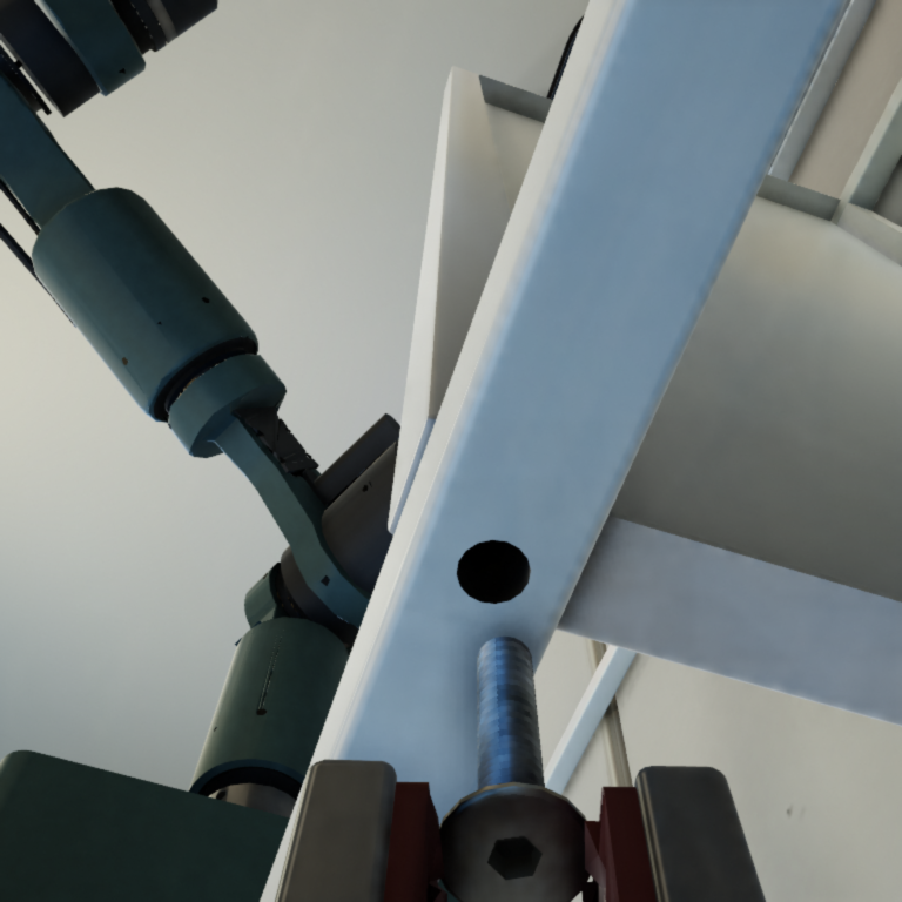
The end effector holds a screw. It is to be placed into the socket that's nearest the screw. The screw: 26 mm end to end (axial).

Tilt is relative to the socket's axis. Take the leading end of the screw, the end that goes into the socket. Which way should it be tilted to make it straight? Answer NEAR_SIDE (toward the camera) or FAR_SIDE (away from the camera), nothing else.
NEAR_SIDE

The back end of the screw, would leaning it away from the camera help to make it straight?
Yes

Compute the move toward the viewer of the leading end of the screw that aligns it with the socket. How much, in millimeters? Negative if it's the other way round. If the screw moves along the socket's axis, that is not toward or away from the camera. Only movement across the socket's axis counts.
7.3

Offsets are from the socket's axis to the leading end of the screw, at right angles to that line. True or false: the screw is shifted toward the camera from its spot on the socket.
False

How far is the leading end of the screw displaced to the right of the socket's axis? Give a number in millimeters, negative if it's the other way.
0.4

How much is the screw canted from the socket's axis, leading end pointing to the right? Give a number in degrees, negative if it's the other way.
1
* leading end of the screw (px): (504, 657)
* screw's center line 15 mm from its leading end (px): (509, 758)
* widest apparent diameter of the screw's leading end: 55 px
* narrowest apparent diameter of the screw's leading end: 48 px
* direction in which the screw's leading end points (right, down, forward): [0.02, -0.31, 0.95]
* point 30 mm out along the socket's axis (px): (509, 830)
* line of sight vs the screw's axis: 29 deg
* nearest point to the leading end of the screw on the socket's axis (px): (494, 586)
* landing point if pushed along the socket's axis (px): (503, 641)
